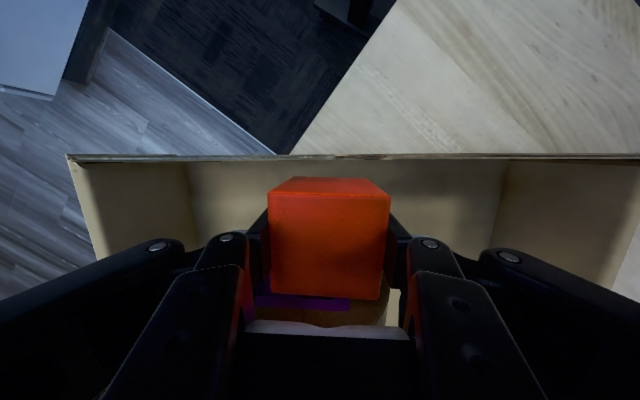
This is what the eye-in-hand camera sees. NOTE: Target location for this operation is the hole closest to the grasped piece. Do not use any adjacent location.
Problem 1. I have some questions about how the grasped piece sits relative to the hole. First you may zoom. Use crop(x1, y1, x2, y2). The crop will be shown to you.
crop(160, 10, 550, 400)
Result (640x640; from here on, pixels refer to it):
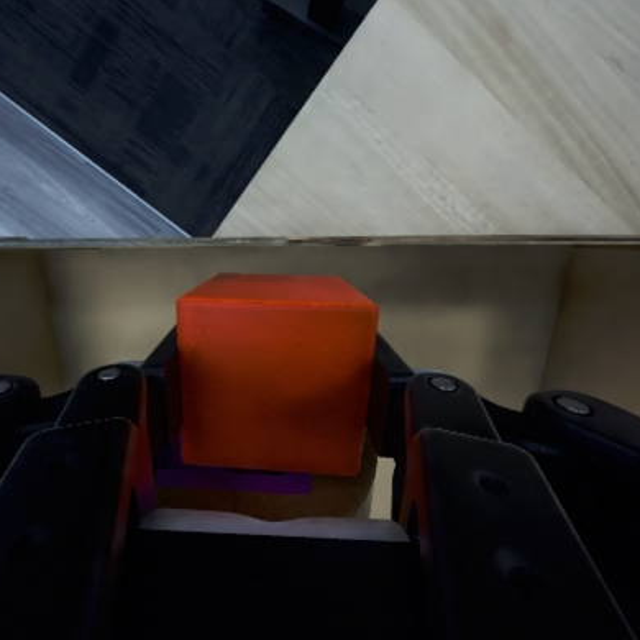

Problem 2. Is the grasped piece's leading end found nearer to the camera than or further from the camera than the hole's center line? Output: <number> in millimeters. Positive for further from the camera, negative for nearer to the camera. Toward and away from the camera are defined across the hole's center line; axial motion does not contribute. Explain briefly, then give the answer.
Leading end at x=272, y=420, hole at x=214, y=416
Gap along the axis ≈ 1.3 mm
Pushed straight in, it lands at x=272, y=423
Its miss has a component of 7.7 px nearer to the camera
Scale that way ≈ 1.56 px/mm
Offset = 7.7 / 1.56 = 4.9 mm
Answer: -4.9

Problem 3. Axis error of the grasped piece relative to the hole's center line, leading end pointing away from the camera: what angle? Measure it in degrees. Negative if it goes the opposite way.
-1

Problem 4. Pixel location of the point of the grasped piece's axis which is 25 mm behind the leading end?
x=274, y=356

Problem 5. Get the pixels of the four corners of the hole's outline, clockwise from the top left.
x=169, y=379, x=285, y=384, x=289, y=476, x=104, y=465

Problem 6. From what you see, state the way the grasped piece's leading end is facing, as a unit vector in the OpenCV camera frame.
[-0.03, 0.97, 0.24]

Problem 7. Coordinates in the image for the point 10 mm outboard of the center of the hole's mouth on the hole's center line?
x=214, y=392
